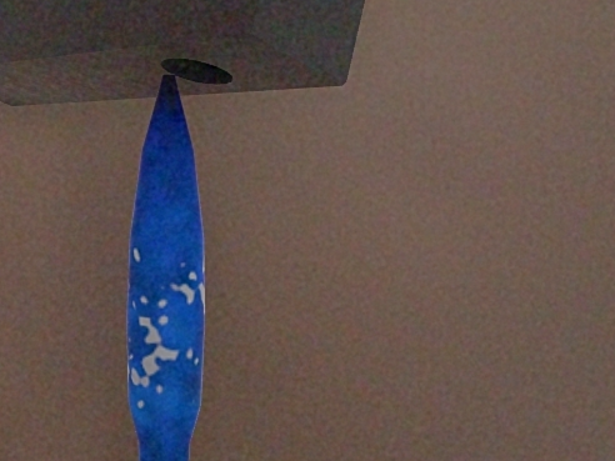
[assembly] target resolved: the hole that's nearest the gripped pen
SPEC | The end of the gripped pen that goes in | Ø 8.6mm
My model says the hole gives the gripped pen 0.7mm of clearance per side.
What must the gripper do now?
Swing the gripped pen's rear end 12° to the left and 13° nearer to the camera, pivoting on its leading end. Shift the gripped pen 3.6 mm to the right and 1.9 mm further from the camera. Then push it straight in.
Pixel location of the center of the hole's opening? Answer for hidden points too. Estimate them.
[196, 71]
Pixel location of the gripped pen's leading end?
[168, 73]
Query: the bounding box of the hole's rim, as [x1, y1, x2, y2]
[160, 58, 232, 84]
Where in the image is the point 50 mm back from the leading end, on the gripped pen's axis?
[163, 429]
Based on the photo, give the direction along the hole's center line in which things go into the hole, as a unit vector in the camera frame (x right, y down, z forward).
[0.22, -0.98, -0.02]
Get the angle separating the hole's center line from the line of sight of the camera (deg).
74°
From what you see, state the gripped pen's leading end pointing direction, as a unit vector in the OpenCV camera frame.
[0.01, -0.97, -0.24]
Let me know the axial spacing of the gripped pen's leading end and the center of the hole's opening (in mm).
1.7 mm
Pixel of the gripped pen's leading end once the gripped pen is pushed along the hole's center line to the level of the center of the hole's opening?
[171, 61]
